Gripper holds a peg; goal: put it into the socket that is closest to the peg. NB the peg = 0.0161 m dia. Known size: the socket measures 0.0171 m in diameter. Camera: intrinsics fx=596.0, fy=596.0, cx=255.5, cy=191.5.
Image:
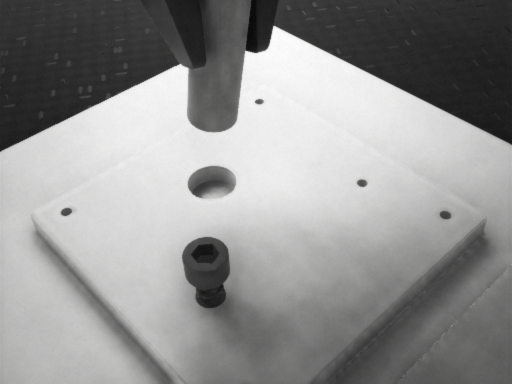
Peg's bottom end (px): (212, 115)
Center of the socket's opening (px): (212, 181)
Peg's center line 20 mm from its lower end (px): (215, 65)
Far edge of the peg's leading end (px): (210, 99)
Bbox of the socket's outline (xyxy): [187, 166, 236, 198]
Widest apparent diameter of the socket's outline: 48 px
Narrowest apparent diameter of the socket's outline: 33 px
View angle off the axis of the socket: 47 deg
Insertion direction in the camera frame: [0.03, 0.72, 0.70]
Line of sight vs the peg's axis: 47 deg
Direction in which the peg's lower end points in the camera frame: [-0.11, 0.64, 0.76]
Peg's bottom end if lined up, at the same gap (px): (204, 114)
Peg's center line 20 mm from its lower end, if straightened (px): (206, 61)
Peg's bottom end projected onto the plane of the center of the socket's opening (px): (218, 183)

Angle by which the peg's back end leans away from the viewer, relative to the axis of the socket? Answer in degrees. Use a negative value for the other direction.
-7

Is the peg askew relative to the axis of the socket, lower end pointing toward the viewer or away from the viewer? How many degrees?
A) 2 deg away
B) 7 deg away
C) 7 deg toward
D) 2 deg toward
B

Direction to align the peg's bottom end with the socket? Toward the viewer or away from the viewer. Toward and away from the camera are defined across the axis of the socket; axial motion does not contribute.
Away

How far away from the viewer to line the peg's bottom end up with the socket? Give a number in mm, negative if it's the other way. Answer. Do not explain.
1.3

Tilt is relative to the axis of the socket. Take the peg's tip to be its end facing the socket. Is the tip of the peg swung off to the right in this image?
No.
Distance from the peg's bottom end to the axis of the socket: 2.7 mm
